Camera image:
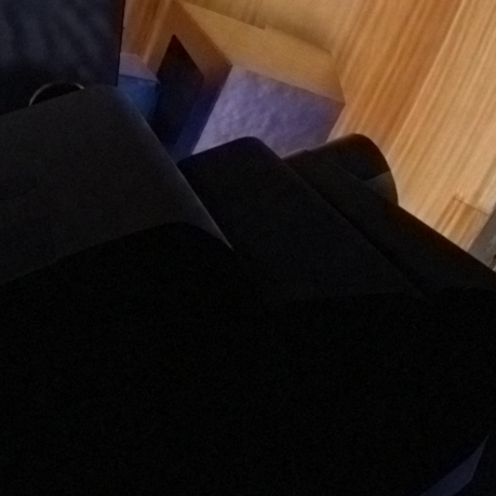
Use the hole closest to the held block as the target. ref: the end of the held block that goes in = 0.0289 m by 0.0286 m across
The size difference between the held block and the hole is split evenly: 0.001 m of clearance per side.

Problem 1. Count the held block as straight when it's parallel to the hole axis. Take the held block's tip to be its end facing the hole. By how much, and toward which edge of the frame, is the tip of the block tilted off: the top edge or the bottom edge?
5° toward the top edge

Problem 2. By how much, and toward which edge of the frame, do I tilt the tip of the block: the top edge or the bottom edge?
5° toward the bottom edge

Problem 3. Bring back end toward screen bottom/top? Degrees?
Toward screen top, 5°

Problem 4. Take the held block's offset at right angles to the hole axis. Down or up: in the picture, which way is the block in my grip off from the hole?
down

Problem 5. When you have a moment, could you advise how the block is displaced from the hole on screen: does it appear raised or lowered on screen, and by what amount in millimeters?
Lowered, 4.4 mm

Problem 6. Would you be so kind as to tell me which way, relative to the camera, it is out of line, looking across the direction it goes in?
Away from the camera

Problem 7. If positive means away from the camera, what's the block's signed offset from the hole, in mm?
+10.7 mm

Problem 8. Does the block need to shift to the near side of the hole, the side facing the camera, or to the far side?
near
